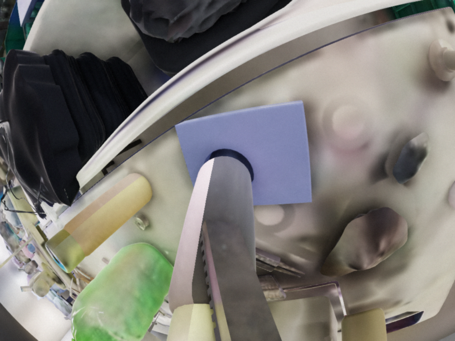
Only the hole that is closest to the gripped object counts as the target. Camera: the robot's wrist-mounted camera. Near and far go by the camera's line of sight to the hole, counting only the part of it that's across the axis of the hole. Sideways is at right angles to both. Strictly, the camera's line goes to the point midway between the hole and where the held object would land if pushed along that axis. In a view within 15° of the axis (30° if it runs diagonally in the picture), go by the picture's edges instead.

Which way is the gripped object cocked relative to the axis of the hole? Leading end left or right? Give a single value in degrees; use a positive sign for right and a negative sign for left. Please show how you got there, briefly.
Leading end at (224, 178)
50 mm back along its center line: (219, 224)
If it were straight, that would be at (195, 221)
The difference has a component of 21.3 px right
At about 1.94 px/mm, that's 21.3 / 1.94 = 11.0 mm
Its back end leans asin(11.0 / 50) = 13° that way, so its leading end points left
So: -13

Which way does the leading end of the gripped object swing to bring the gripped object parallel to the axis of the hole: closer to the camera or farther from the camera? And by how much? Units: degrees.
8° closer

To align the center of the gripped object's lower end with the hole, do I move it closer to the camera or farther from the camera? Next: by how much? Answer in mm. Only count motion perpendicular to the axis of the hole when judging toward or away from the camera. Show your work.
Leading end at (224, 178), hole at (227, 173)
Gap along the axis ≈ 8.2 mm
Pushed straight in, it lands at (227, 174)
Its miss has a component of 0.0 px farther from the camera
Scale that way ≈ 1.14 px/mm
Offset = 0.0 / 1.14 = 0.0 mm
So: 0.0 mm

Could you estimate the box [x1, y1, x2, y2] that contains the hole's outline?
[203, 148, 253, 196]

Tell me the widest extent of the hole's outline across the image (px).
53

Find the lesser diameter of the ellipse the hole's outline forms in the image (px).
45

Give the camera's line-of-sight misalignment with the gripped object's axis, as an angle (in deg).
28
